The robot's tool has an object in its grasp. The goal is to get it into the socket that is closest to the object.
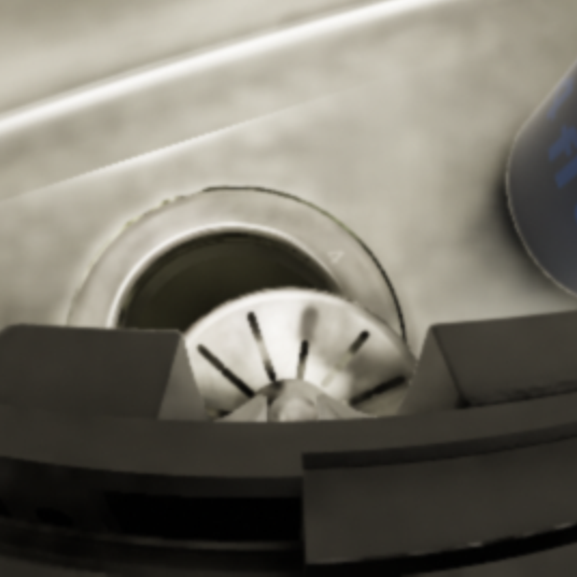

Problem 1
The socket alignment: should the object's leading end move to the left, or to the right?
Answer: Left

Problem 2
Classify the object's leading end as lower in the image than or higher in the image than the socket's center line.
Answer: Lower

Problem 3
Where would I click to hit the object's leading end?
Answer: [290, 425]

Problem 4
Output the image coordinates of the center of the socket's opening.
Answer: [232, 346]

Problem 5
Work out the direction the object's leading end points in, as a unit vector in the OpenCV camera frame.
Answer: [-0.03, 0.51, 0.86]

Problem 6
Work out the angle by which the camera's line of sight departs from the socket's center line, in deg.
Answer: 8°

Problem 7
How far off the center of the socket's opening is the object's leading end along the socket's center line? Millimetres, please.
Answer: Can't tell exactly from nearly end-on: about 0 to 10 mm. A side view would settle it.

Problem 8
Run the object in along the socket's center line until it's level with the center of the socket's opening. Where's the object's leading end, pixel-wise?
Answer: [289, 425]
